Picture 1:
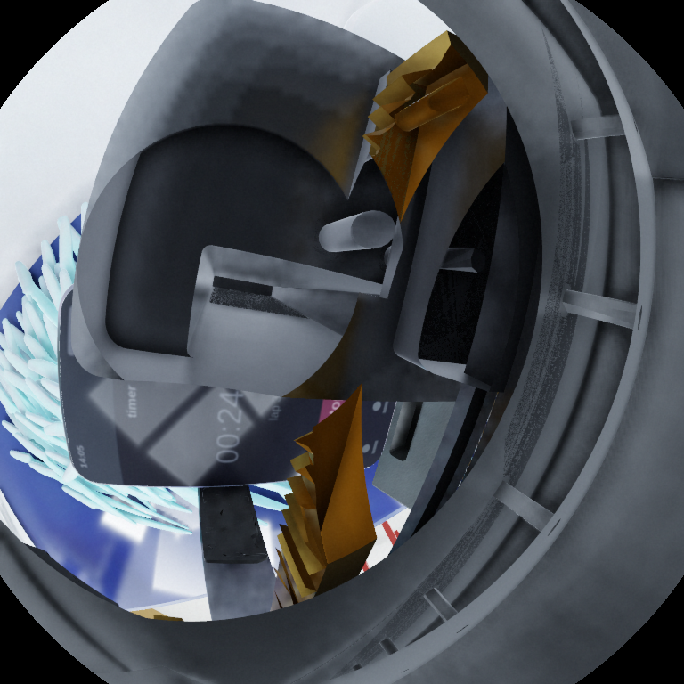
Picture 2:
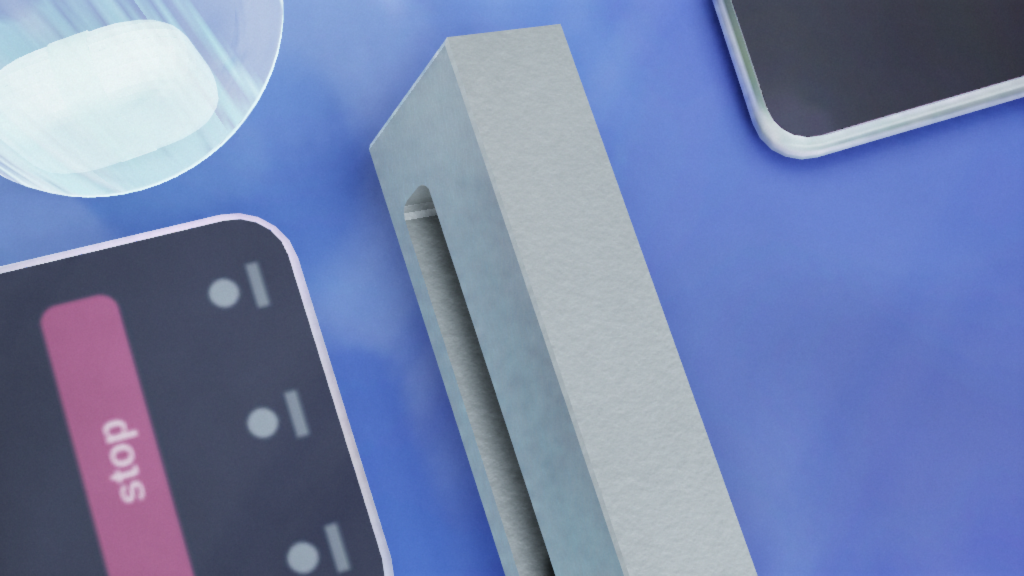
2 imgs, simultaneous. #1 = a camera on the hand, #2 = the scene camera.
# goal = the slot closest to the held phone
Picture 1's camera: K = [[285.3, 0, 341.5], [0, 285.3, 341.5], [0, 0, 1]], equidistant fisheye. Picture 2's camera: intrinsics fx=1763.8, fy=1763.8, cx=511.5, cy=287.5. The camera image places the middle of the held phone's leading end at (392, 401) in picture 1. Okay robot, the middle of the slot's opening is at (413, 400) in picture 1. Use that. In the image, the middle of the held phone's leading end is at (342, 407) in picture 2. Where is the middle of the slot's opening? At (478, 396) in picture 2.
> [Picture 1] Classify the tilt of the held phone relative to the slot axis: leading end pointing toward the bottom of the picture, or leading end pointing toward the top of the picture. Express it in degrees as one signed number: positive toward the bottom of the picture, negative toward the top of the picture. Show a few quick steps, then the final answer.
Leading end at (392, 401)
50 mm back along its center line: (307, 403)
If it were straight, that would be at (319, 411)
The difference has a component of 9.6 px toward the top of the picture
At about 2.36 px/mm, that's 9.6 / 2.36 = 4.1 mm
Its back end leans asin(4.1 / 50) = 5° that way, so its leading end points toward the bottom of the picture
=> 5
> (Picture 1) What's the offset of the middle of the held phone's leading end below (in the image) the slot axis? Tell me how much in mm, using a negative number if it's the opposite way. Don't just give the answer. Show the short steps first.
Leading end at (392, 401), slot at (413, 400)
Gap along the axis ≈ 27.1 mm
Pushed straight in, it lands at (417, 397)
Its miss has a component of 2.3 px toward the top of the picture
Scale that way ≈ 1.62 px/mm
Offset = 2.3 / 1.62 = 1.4 mm
=> -1.4
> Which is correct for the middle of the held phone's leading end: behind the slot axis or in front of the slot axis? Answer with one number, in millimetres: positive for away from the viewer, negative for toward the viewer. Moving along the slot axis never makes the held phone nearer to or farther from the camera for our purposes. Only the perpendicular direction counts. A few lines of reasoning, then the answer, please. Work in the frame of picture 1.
Picture 1: leading end at (392, 401), slot at (413, 400)
Picture 2: leading end at (342, 407), slot at (478, 396)
Let g be the gap along the axis, d the offset away from picture 1's camera, and s the offset downward in picture 1
s ≈ -1.4 mm
In picture 1 it looks 11.3 mm out along the axis: 0.53 g + 0.85 d + 0.01 s = 11.3
In picture 2 it looks 23.8 mm out along the axis: 0.9 g + 0.33 d - 0.28 s = 23.8
Solving: g = 27.4 mm, d = -3.8 mm
=> -3.8
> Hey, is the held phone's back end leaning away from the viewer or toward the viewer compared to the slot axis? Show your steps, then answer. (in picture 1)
If it were straight, the held phone would be seen about 36° from end-on
It's seen about 46° from end-on
Its back end leans 46 - 36 = 10° away from the viewer, so its leading end points toward the viewer
=> away
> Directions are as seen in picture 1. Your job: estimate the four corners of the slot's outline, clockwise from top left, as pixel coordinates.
(419, 332), (439, 337), (404, 462), (388, 453)
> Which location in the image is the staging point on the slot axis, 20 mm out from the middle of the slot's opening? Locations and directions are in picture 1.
(394, 403)
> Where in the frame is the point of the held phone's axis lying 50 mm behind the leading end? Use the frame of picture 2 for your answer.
(56, 485)
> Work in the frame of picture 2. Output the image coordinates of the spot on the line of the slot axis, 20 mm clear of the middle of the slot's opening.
(379, 419)
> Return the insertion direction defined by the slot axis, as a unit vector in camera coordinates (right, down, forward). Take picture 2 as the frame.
[0.87, -0.17, 0.46]
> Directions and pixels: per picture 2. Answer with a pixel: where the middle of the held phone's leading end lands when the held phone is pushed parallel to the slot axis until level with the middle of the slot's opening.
(478, 377)
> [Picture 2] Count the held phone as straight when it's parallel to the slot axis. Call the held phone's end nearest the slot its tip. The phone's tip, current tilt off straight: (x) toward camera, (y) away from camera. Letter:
x
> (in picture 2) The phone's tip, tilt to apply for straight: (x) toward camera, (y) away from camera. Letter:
y
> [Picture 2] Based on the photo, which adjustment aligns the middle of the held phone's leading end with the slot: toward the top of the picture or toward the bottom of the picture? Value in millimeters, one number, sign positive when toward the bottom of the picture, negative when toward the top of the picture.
3.4
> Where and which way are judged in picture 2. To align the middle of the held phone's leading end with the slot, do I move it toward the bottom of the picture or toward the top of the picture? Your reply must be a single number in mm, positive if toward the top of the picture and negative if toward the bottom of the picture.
-3.4
